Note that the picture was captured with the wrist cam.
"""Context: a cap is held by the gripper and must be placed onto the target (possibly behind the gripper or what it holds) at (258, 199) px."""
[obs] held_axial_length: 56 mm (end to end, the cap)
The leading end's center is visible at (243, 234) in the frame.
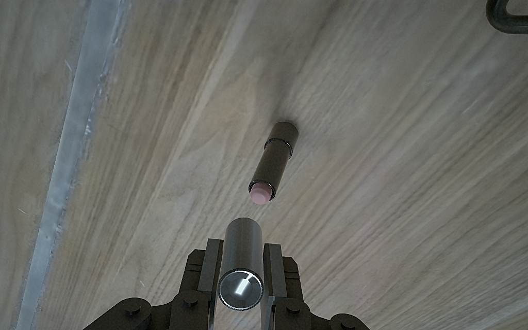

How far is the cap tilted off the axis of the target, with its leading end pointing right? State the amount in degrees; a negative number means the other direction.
-7

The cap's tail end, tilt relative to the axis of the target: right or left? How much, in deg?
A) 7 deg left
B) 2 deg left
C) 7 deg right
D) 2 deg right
C

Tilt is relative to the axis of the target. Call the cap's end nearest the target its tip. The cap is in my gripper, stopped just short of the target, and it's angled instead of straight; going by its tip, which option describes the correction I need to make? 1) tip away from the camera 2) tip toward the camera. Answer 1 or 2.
2

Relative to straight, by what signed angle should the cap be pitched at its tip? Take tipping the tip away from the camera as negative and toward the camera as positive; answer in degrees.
+28°

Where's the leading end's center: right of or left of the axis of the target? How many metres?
0.0002 m left
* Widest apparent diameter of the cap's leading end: 37 px
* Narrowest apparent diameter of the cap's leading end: 34 px
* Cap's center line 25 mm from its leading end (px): (242, 255)
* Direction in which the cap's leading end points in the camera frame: [-0.02, -0.23, 0.97]
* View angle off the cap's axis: 22 deg
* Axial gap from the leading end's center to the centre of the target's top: 0.0279 m
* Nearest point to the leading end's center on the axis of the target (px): (244, 234)
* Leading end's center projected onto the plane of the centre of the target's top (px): (258, 199)
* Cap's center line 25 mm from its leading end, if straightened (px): (228, 272)
